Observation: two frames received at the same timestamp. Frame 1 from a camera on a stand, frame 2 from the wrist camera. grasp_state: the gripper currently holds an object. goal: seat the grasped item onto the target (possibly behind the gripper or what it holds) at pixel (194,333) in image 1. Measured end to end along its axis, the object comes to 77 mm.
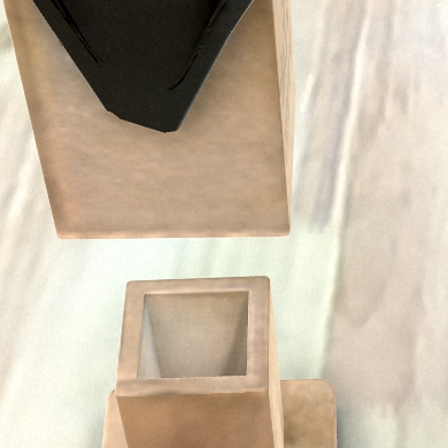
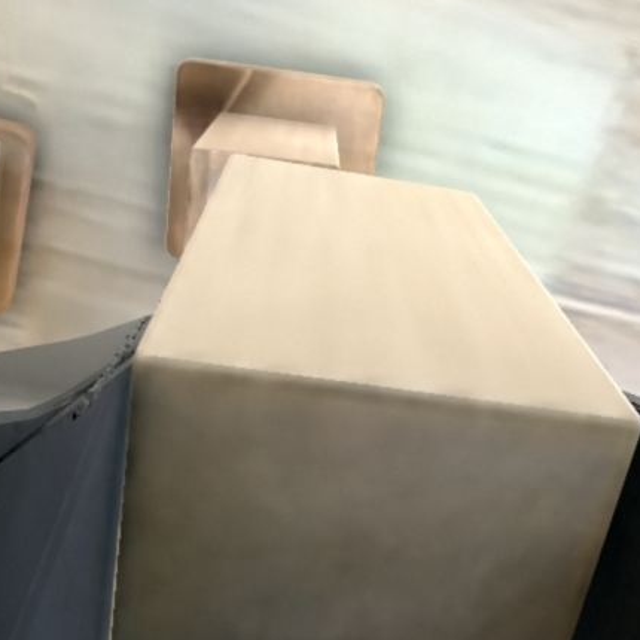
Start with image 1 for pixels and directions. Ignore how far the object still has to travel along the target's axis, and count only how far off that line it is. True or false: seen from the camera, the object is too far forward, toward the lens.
False
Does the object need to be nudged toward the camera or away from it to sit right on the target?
Toward it
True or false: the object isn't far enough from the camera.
False
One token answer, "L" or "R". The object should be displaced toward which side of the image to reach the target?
L
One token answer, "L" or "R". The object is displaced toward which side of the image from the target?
R
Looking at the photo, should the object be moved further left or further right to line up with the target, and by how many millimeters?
Further left, 3 mm
